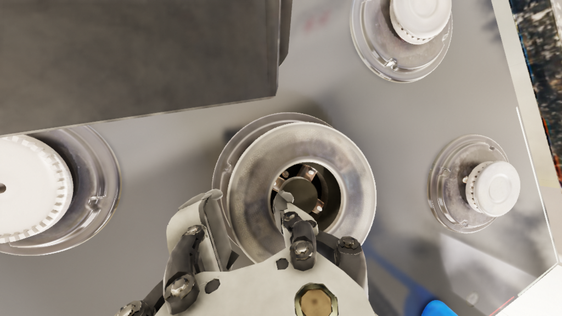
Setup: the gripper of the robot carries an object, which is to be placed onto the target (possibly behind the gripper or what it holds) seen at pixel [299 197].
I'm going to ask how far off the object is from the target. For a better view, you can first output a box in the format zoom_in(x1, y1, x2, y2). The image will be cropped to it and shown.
zoom_in(220, 20, 500, 300)
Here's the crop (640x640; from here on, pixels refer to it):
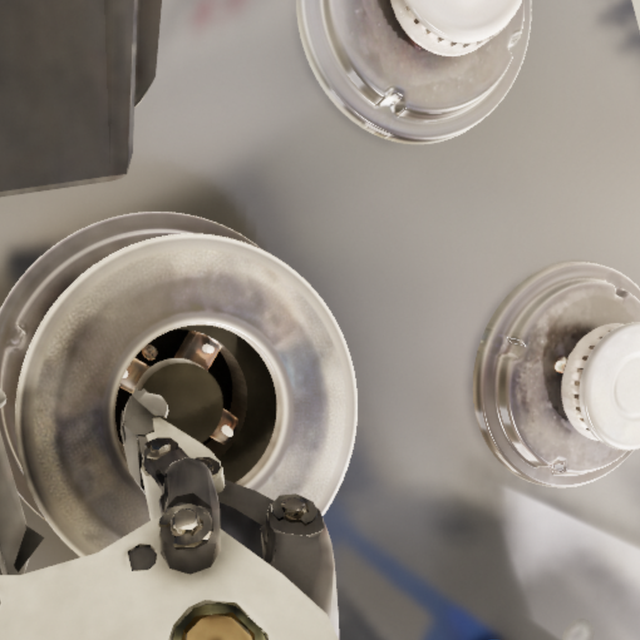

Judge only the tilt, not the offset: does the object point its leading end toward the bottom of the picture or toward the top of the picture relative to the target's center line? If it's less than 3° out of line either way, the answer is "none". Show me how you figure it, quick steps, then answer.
Leading end at (198, 408)
10 mm back along its center line: (207, 414)
If it were straight, that would be at (206, 416)
The difference has a component of 2.4 px toward the top of the picture
At about 2.7 px/mm, that's 2.4 / 2.7 = 0.9 mm
Its back end leans asin(0.9 / 10) = 5° that way, so its leading end points toward the bottom of the picture
Answer: Down

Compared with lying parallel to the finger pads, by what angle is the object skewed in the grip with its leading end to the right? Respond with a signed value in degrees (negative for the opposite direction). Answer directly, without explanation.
-1

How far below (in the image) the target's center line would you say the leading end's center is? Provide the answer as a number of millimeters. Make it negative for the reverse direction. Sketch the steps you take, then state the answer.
Leading end at (198, 408), target at (180, 406)
Gap along the axis ≈ 22.8 mm
Pushed straight on, it lands at (182, 393)
Its miss has a component of 12.9 px toward the top of the picture
Scale that way ≈ 2.2 px/mm
Offset = 12.9 / 2.2 = 5.9 mm
Answer: -5.9

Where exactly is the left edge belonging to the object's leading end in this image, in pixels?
(15, 418)

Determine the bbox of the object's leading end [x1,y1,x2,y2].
[15, 234, 354, 588]

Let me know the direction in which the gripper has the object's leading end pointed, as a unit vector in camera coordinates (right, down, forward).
[-0.18, 0.03, 0.98]
